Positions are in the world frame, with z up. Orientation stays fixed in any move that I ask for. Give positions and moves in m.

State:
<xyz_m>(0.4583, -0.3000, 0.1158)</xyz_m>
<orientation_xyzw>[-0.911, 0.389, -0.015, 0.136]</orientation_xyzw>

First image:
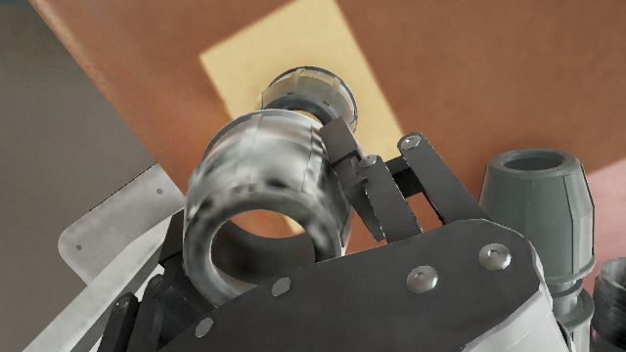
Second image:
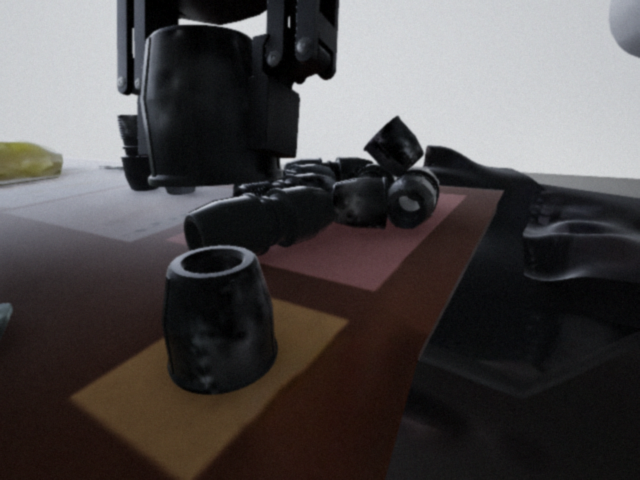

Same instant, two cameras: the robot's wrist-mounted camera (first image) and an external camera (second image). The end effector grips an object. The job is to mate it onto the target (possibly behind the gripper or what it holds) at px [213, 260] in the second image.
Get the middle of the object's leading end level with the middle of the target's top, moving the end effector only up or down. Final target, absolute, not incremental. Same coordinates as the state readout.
(0.4583, -0.3000, 0.0841)

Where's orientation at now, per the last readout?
[-0.911, 0.389, -0.015, 0.136]
